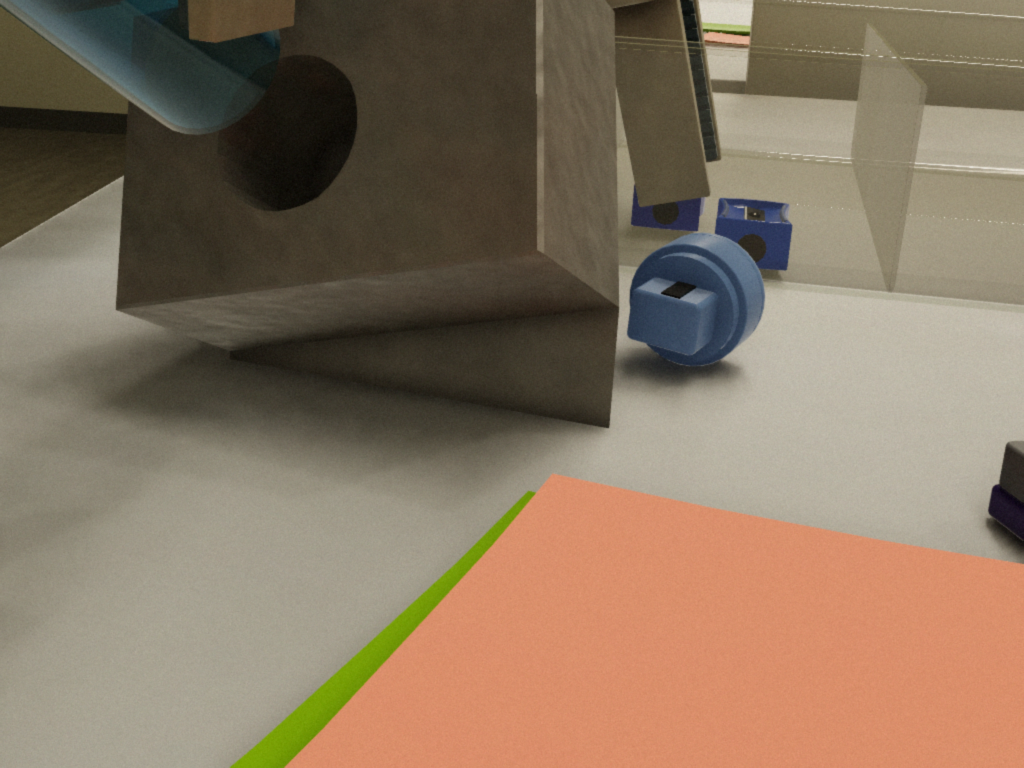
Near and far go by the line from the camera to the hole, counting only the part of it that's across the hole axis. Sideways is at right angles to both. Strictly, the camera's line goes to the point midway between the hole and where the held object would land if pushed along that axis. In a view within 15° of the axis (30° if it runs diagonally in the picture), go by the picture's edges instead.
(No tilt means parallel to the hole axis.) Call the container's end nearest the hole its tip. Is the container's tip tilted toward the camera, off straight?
No.

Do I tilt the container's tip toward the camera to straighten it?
Yes.

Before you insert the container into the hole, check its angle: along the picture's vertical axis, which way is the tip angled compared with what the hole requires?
Down

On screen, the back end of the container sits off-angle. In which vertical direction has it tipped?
Up

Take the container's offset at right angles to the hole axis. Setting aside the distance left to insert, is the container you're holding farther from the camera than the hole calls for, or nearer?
Farther

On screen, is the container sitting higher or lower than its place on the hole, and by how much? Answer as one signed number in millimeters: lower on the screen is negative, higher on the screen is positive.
+3.2 mm

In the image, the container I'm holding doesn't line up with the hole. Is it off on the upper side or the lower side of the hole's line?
upper
